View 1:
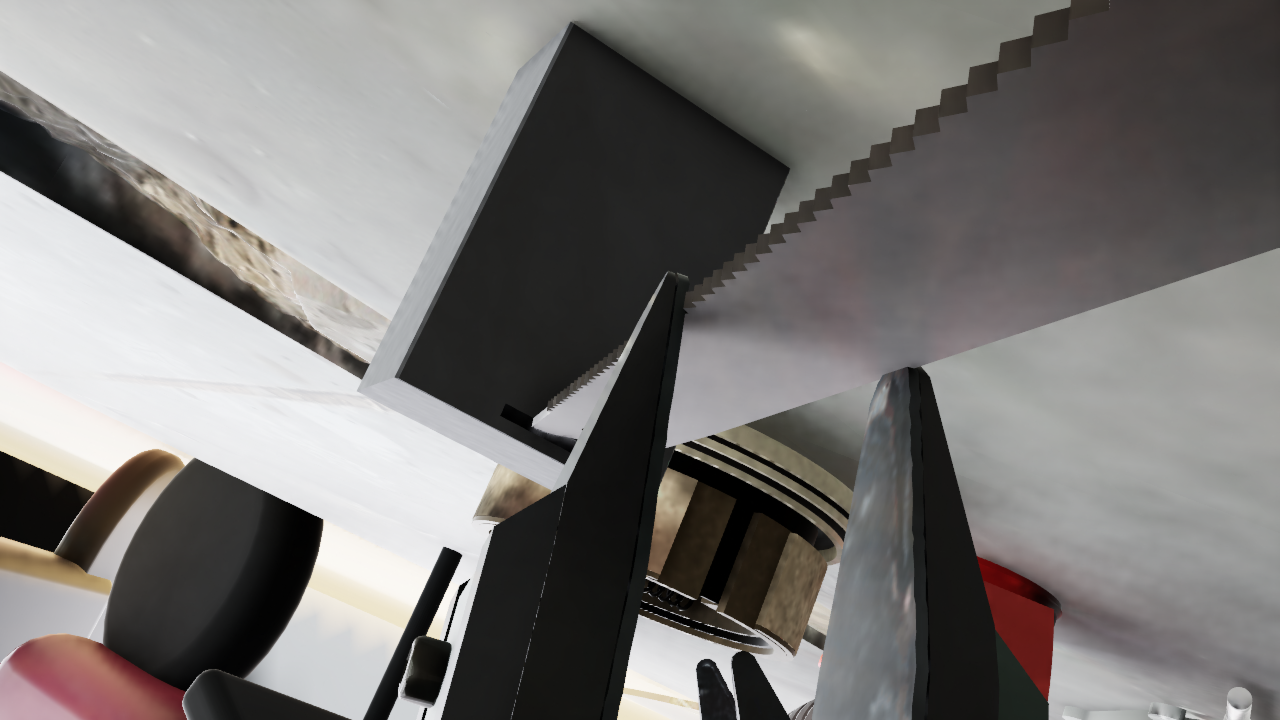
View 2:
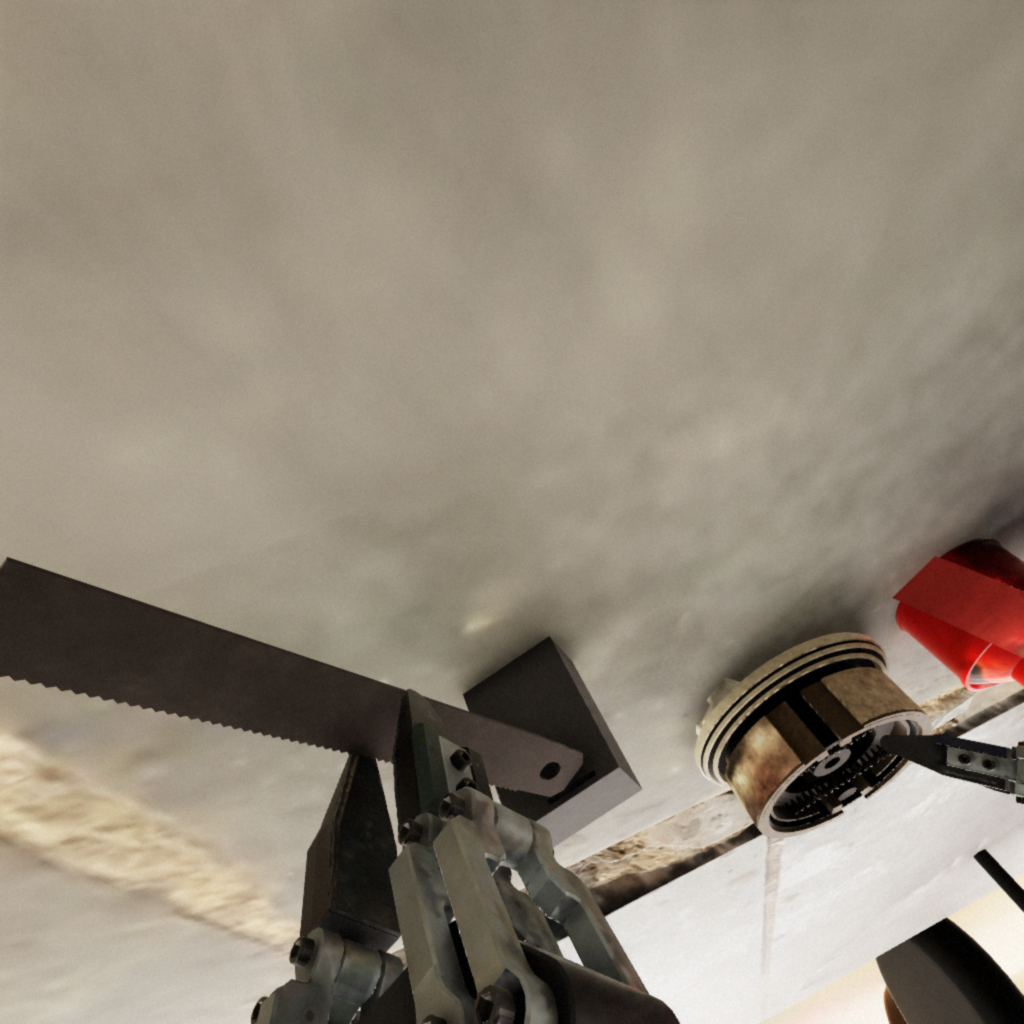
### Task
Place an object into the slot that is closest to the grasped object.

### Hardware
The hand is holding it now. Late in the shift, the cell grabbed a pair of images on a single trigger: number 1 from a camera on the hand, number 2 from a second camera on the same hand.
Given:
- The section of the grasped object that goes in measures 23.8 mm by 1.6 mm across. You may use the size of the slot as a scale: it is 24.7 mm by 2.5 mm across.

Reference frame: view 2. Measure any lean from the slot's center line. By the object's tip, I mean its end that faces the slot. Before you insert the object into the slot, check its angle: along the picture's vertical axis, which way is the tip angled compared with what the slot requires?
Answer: Up
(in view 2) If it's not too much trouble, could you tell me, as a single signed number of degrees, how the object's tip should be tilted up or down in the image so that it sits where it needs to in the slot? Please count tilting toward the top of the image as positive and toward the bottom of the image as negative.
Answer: -8°
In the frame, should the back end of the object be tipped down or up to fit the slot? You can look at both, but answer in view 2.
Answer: up
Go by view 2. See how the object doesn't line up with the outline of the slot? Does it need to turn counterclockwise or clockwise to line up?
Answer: clockwise
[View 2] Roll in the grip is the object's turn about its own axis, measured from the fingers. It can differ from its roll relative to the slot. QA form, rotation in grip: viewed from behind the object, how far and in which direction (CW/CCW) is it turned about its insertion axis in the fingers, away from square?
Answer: 7° CCW
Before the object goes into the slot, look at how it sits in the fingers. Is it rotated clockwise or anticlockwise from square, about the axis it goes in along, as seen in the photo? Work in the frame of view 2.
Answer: It's rotated anticlockwise from square.
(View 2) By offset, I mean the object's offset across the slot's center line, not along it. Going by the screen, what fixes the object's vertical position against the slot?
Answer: Bring it lower
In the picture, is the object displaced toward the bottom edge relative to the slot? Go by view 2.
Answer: No
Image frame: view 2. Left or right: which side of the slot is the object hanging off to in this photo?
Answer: right
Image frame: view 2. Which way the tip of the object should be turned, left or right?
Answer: It should be turned to the left.
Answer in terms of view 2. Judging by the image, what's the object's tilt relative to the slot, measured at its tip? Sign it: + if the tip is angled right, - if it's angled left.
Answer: 10°
